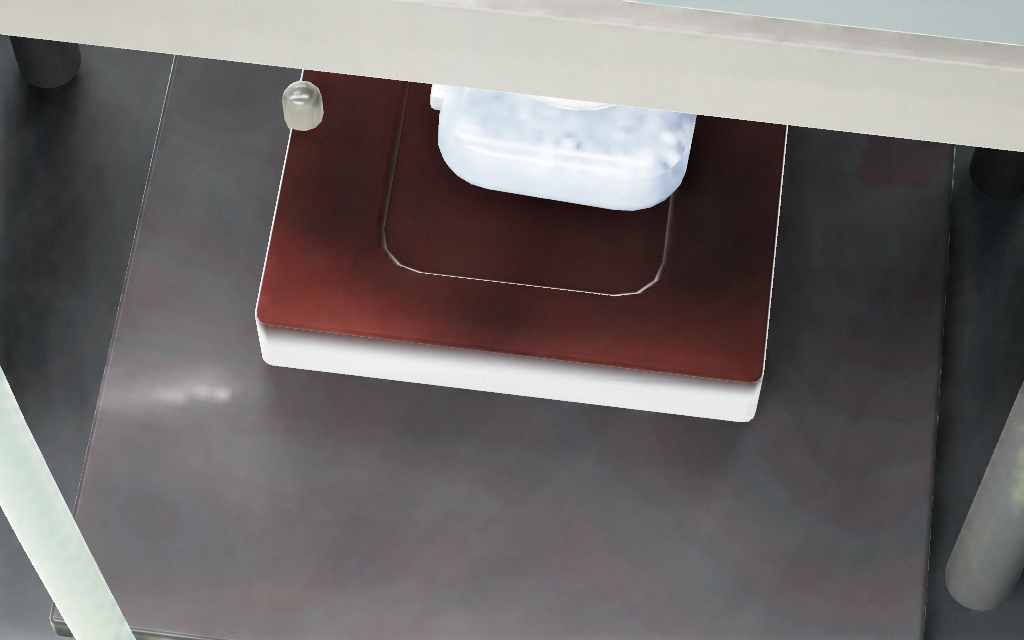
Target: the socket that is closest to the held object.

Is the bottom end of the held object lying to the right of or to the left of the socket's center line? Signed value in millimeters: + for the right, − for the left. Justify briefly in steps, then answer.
Leading end at (574, 104), socket at (537, 143)
Gap along the axis ≈ 8.6 mm
Pushed straight in, it lands at (573, 132)
Its miss has a component of 35.5 px to the right
Scale that way ≈ 6.17 px/mm
Offset = 35.5 / 6.17 = 5.8 mm
Final answer: 5.8

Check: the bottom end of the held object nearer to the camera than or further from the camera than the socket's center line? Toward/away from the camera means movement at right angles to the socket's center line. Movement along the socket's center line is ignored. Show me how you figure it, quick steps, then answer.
Leading end at (574, 104), socket at (537, 143)
Gap along the axis ≈ 8.6 mm
Pushed straight in, it lands at (573, 132)
Its miss has a component of 12.7 px further from the camera
Scale that way ≈ 5.32 px/mm
Offset = 12.7 / 5.32 = 2.4 mm
Final answer: Further

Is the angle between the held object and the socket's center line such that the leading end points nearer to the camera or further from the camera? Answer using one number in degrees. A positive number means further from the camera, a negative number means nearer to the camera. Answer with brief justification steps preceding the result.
If it were straight, the held object would be seen about 31° from end-on
It's seen about 45° from end-on
Its tail end leans 45 - 31 = 14° further from the camera, so its leading end points nearer to the camera
Final answer: -14

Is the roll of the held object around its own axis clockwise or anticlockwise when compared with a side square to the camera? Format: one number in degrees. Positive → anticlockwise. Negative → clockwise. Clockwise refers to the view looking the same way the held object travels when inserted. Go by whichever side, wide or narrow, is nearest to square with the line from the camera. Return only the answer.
-6

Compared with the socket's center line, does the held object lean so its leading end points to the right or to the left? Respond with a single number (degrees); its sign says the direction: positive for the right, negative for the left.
-2

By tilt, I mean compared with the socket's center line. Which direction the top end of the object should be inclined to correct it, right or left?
It should be inclined to the left.

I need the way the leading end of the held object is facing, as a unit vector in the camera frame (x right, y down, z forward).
[-0.05, 0.64, 0.76]
